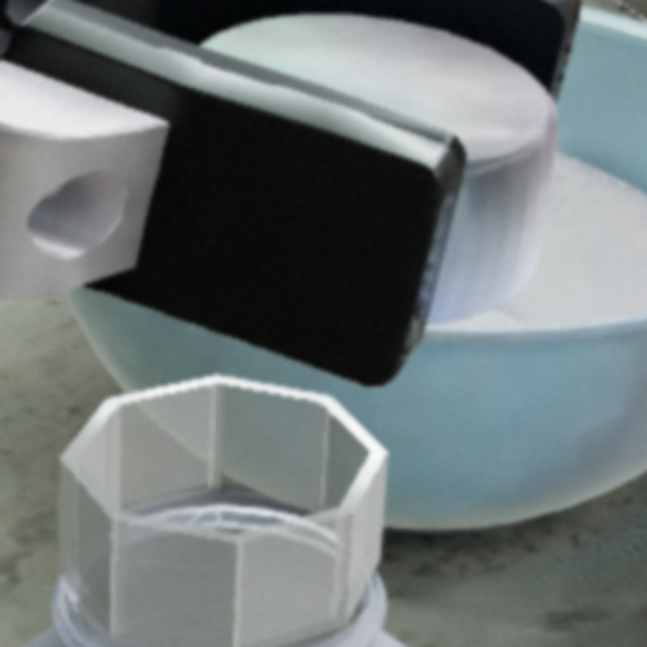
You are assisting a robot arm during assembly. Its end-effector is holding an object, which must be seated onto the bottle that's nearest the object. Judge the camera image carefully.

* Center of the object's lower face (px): [352, 237]
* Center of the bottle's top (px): [226, 455]
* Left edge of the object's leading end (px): [160, 218]
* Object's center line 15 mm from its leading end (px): [370, 87]
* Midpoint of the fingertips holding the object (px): [503, 178]
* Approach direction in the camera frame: [-0.13, 0.88, 0.45]
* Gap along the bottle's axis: 17.1 mm
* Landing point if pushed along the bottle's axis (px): [342, 400]
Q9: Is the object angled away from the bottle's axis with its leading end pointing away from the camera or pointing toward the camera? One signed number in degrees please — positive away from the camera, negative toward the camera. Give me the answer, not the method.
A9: 1
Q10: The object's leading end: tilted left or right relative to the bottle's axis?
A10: Left
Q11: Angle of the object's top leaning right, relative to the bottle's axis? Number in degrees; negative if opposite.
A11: 3
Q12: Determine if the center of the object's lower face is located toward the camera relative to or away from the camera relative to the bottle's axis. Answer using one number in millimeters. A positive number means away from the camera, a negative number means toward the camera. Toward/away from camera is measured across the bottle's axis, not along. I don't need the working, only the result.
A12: 10.6
